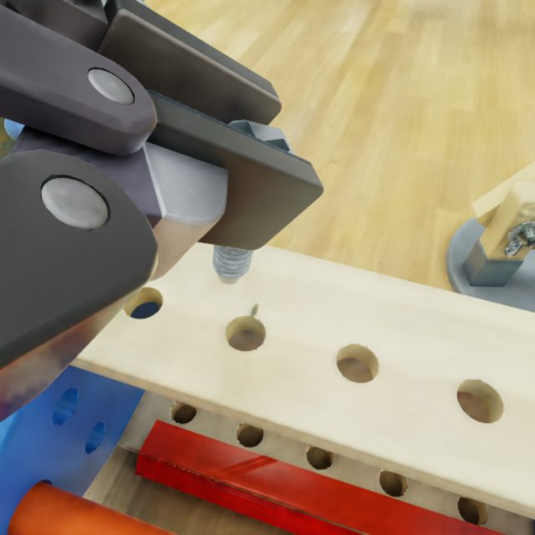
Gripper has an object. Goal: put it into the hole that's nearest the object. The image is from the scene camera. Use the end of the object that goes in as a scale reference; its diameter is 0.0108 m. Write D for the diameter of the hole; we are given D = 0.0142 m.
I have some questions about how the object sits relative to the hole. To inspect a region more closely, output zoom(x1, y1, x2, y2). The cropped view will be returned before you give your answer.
zoom(130, 210, 310, 390)
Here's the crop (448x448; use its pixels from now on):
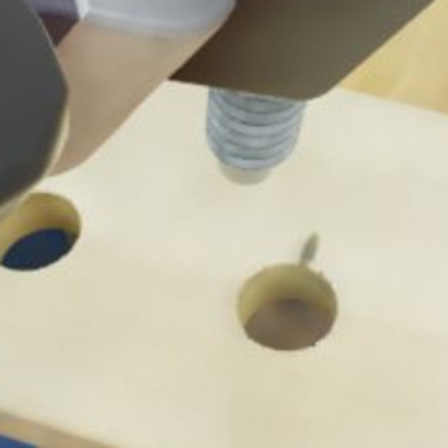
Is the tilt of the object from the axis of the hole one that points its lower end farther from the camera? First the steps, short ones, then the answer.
Lower end at (245, 161)
10 mm back along its center line: (253, 118)
If it were straight, that would be at (241, 108)
The difference has a component of 10.0 px closer to the camera
At about 6.48 px/mm, that's 10.0 / 6.48 = 1.5 mm
Its top leans asin(1.5 / 10) = 9° that way, so its lower end points farther from the camera
Final answer: yes
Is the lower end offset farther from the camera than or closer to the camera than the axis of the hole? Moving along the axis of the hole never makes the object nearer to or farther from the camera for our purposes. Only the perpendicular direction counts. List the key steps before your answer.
Lower end at (245, 161), hole at (287, 305)
Gap along the axis ≈ 28.5 mm
Pushed straight in, it lands at (255, 283)
Its miss has a component of 23.8 px farther from the camera
Scale that way ≈ 5.98 px/mm
Offset = 23.8 / 5.98 = 4.0 mm
Final answer: farther
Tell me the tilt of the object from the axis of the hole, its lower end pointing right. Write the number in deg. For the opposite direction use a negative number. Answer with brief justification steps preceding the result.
Lower end at (245, 161)
10 mm back along its center line: (253, 118)
If it were straight, that would be at (241, 108)
The difference has a component of 11.8 px right
At about 8.69 px/mm, that's 11.8 / 8.69 = 1.4 mm
Its top leans asin(1.4 / 10) = 8° that way, so its lower end points left
Final answer: -8
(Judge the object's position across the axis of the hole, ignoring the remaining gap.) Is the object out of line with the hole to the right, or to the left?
left
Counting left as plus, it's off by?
4.4 mm
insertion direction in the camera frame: [-0.02, 0.64, 0.77]
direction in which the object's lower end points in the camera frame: [-0.17, 0.51, 0.84]
